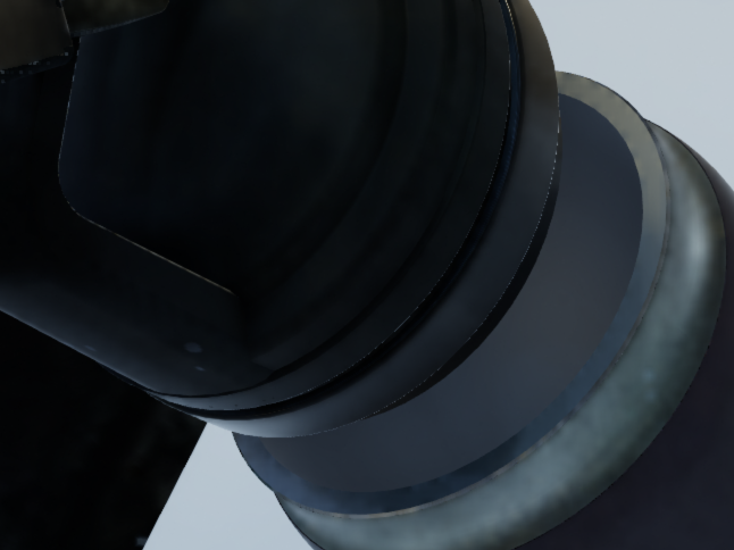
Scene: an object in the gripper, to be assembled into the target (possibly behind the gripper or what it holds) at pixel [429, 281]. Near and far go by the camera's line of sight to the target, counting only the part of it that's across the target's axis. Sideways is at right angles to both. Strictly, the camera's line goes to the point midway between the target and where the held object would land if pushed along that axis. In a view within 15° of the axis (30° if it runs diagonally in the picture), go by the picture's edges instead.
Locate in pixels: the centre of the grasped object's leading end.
(352, 199)
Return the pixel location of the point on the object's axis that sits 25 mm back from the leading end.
(249, 133)
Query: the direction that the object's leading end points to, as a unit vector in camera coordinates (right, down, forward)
[0.57, 0.26, 0.78]
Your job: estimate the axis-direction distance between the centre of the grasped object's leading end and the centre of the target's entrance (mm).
13
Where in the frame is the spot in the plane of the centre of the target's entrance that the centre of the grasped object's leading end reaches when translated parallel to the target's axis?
(401, 248)
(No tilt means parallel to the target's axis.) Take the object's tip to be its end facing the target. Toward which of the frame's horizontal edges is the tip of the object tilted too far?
Toward the top edge
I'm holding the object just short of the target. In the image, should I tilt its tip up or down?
Down
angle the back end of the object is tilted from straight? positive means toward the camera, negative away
+11°
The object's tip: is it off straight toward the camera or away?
Away, by 11°.
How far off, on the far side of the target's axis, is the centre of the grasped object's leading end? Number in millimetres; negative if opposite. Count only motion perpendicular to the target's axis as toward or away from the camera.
10
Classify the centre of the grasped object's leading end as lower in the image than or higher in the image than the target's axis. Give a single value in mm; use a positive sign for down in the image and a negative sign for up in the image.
-1
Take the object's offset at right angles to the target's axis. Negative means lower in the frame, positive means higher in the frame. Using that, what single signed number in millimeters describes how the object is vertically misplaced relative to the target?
+1 mm
